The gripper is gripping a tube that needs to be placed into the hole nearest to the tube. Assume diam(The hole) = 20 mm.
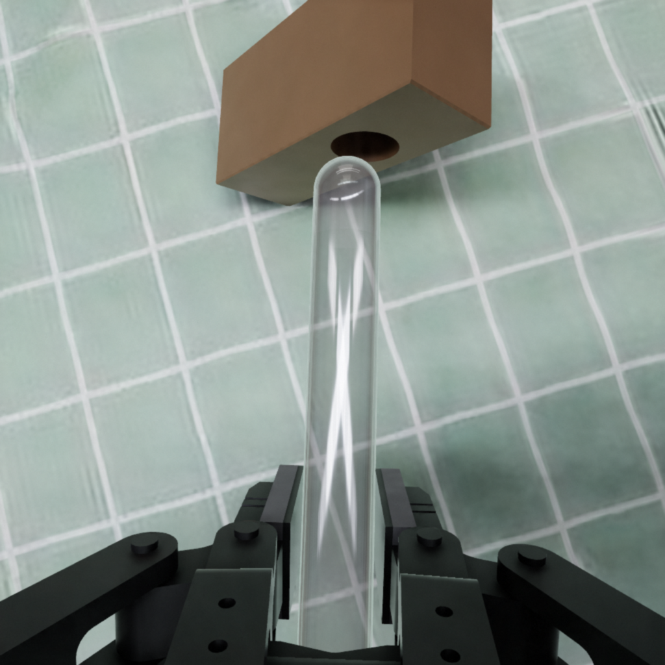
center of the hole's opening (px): (364, 147)
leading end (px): (348, 159)
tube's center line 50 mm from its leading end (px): (343, 329)
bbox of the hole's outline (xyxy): [330, 131, 399, 162]
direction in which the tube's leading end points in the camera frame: [0.03, -0.99, 0.14]
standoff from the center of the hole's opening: 3.8 mm
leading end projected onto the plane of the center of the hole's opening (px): (348, 146)
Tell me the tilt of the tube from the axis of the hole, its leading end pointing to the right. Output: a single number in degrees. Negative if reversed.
-0.8
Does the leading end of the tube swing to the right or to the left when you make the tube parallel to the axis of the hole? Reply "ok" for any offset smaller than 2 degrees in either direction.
ok
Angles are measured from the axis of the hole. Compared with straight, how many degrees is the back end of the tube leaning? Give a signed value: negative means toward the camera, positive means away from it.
-1.5°
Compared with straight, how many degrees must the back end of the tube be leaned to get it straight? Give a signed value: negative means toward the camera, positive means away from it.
+1.5°
